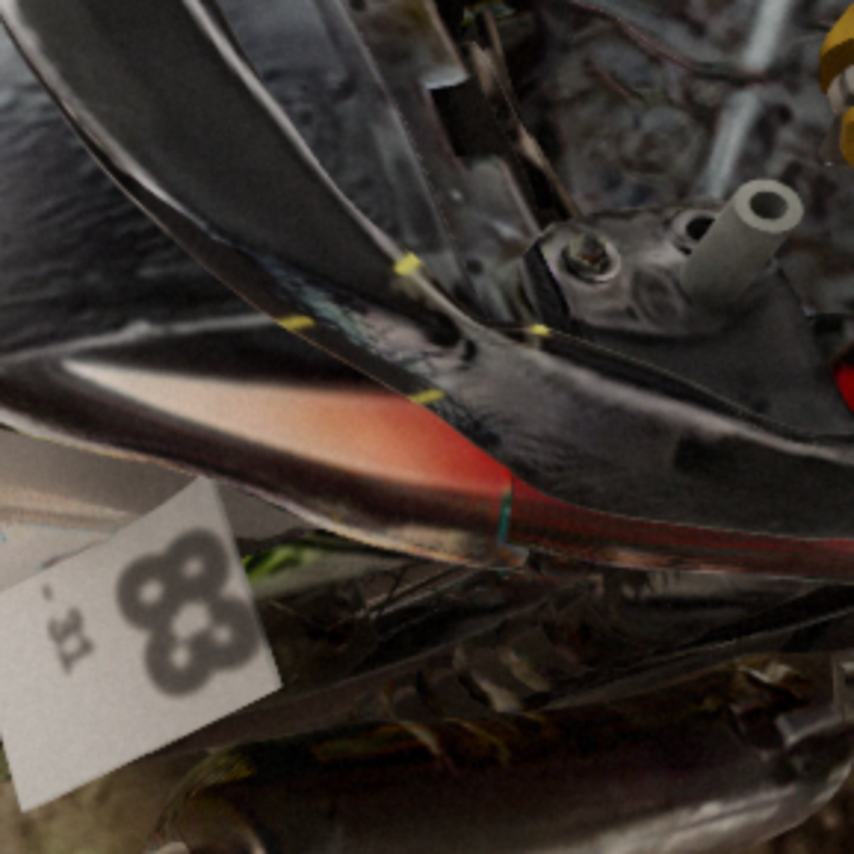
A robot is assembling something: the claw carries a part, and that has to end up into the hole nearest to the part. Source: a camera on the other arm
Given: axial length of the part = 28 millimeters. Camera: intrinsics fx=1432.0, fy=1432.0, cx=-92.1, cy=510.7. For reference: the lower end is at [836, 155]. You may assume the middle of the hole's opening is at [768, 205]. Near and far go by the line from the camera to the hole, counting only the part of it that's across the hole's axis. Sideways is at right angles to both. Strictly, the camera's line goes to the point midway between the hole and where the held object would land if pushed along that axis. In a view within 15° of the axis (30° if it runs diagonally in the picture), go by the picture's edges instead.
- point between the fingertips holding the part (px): [829, 98]
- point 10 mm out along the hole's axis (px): [789, 178]
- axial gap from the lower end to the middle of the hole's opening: 20.4 mm
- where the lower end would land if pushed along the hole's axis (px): [791, 211]
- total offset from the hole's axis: 5.1 mm
